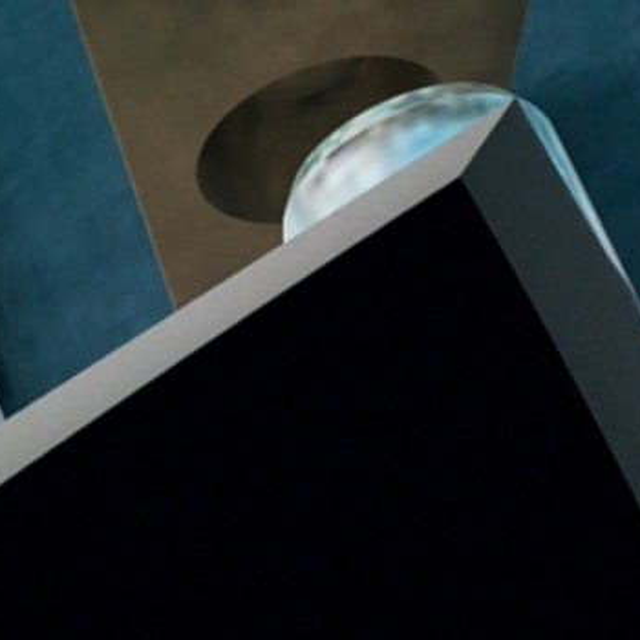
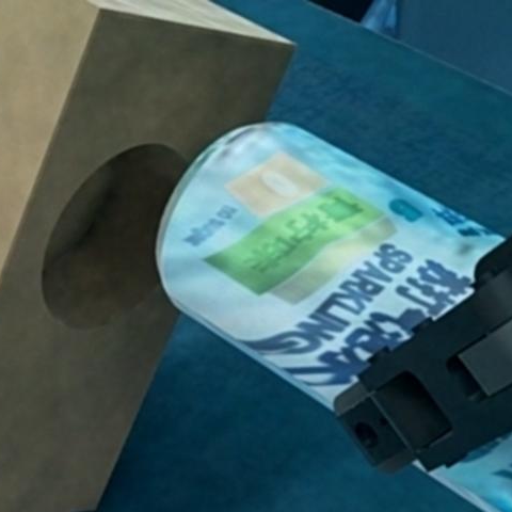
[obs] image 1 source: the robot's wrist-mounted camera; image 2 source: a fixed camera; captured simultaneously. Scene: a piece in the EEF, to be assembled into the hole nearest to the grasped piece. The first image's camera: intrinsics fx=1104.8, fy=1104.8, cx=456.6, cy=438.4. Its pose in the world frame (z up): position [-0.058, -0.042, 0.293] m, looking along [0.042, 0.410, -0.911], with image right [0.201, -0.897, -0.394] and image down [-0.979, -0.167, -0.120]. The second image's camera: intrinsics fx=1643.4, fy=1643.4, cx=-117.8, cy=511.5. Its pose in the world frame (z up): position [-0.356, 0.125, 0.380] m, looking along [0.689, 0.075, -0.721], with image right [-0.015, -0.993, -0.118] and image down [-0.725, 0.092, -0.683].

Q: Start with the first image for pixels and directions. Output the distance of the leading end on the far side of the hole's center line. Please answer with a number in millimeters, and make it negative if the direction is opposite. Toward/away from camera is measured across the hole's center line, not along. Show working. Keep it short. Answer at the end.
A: The first image: leading end at [408, 165], hole at [326, 147]
The second image: leading end at [220, 209], hole at [119, 239]
Let g be the gap along the axis, d the offset away from the first image's camera, and s the offset to the right in the first image
s ≈ 13.8 mm
In the first image it looks 8.4 mm out along the axis: 0.85 g + 0.53 d - 0.02 s = 8.4
In the second image it looks -20.7 mm across the axis (down is positive): 0.85 d - 0.53 s = -20.7
Solving: g = 20.0 mm, d = -15.7 mm
Answer: -15.7
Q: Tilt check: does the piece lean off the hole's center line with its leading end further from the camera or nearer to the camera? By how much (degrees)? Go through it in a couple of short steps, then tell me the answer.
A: Leading end at [408, 165]
10 mm back along its center line: [427, 209]
If it were straight, that would be at [426, 209]
The difference has a component of 0.4 px further from the camera
At about 2.49 px/mm, that's 0.4 / 2.49 = 0.2 mm
Its back end leans asin(0.2 / 10) = 1° that way, so its leading end points nearer to the camera
Answer: nearer, 1 degree
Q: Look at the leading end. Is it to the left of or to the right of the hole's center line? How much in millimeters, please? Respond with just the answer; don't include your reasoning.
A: right, 13.8 mm
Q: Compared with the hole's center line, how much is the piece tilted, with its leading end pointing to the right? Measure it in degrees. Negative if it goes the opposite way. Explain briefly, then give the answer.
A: Leading end at [408, 165]
10 mm back along its center line: [427, 209]
If it were straight, that would be at [426, 209]
The difference has a component of 1.2 px to the right
At about 5.33 px/mm, that's 1.2 / 5.33 = 0.2 mm
Its back end leans asin(0.2 / 10) = 1° that way, so its leading end points to the left
Answer: -1
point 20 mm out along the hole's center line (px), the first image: [358, 228]
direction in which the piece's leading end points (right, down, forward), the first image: [-0.38, -0.89, 0.26]
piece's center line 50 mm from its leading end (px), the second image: [367, 297]
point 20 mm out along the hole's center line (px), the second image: [170, 272]
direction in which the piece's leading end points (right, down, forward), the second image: [-0.60, -0.54, 0.58]
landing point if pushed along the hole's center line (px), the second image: [168, 178]
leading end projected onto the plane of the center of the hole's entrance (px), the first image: [372, 80]
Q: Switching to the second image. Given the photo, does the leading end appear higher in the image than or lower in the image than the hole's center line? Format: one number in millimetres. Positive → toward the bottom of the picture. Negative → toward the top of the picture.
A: -20.6
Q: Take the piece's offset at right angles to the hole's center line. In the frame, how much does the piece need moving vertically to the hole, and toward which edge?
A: 20.6 mm, toward the bottom edge
